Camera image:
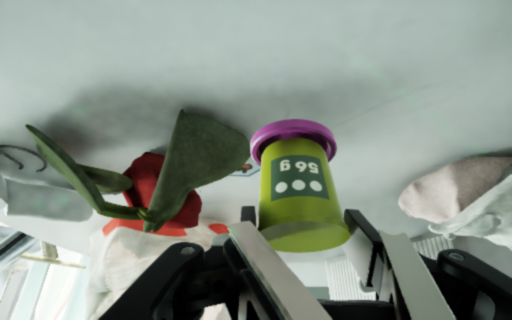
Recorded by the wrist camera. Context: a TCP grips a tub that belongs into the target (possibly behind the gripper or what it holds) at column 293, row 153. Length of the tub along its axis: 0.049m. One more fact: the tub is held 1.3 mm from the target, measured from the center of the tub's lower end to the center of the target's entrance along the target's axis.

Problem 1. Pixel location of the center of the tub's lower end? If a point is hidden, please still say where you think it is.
(293, 156)
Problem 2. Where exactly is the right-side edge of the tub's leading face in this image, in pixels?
(325, 154)
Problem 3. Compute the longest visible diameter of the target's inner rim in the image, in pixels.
73 px
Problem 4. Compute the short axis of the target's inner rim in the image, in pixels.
38 px
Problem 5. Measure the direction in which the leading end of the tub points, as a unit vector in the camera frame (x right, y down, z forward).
[0.01, -0.84, 0.54]
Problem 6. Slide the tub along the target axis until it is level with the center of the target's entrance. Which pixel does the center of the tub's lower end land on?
(293, 154)
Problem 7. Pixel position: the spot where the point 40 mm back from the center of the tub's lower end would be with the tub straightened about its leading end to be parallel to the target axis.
(295, 222)
